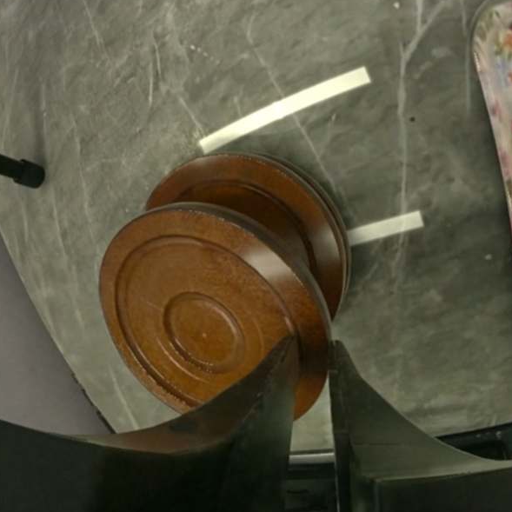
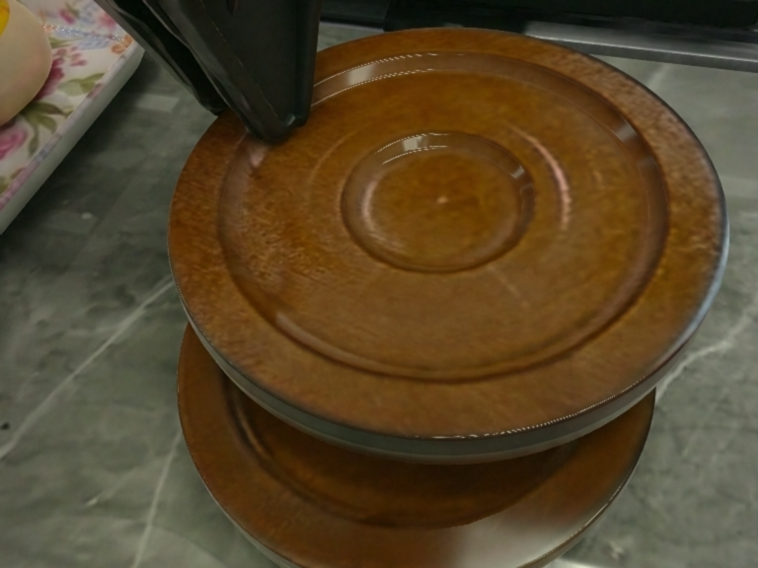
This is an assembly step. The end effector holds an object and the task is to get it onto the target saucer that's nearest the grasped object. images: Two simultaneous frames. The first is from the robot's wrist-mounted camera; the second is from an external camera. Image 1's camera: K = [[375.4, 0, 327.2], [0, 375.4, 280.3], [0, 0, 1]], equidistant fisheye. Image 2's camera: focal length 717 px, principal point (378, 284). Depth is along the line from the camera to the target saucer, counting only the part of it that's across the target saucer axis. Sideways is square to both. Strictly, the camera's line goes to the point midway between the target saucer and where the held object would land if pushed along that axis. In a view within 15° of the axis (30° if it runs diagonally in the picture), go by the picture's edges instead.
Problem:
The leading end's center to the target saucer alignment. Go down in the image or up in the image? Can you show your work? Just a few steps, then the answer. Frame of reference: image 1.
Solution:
Leading end at (210, 325), target saucer at (228, 270)
Gap along the axis ≈ 27.7 mm
Pushed straight on, it lands at (235, 297)
Its miss has a component of 23.2 px down in the image
Scale that way ≈ 2.01 px/mm
Offset = 23.2 / 2.01 = 11.5 mm
So: Up
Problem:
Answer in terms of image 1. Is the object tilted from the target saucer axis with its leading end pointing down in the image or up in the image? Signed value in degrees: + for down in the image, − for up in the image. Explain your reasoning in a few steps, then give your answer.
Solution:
Leading end at (210, 325)
10 mm back along its center line: (199, 337)
If it were straight, that would be at (199, 337)
The difference has a component of 0.1 px down in the image
At about 2.36 px/mm, that's 0.1 / 2.36 = 0.0 mm
Its back end leans asin(0.0 / 10) = 0° that way
So: 0
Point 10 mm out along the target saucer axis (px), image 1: (219, 278)
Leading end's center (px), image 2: (439, 223)
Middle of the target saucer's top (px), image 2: (410, 342)
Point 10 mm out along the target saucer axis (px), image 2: (409, 318)
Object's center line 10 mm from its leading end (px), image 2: (439, 191)
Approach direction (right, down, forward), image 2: [0.07, 0.60, 0.80]
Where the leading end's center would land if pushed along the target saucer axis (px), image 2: (439, 297)
